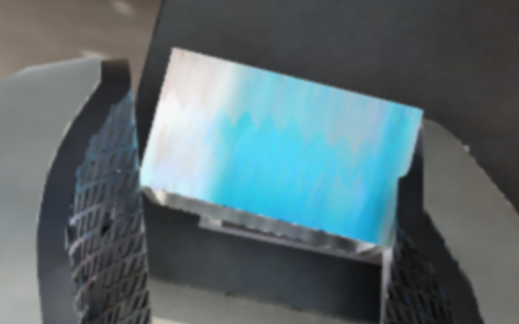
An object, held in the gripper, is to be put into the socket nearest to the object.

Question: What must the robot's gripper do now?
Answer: Tilt the object's rear end 12.1 degrees farther from the camera, pivoting on its leading end. Shift the object 7.2 mm right. Then slide it straight in.
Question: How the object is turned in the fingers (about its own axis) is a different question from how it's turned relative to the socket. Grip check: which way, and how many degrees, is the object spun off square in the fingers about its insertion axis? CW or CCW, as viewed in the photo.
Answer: CW 15.9°
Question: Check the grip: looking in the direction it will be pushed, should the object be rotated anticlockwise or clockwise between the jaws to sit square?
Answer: It should be rotated anticlockwise between the jaws.
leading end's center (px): (273, 171)
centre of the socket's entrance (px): (335, 186)
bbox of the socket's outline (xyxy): [208, 104, 459, 271]
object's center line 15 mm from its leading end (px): (275, 157)
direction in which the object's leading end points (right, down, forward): [-0.01, 0.19, 0.98]
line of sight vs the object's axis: 5.5 degrees
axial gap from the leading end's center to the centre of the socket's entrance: 2.7 mm
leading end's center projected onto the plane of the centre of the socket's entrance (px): (273, 178)
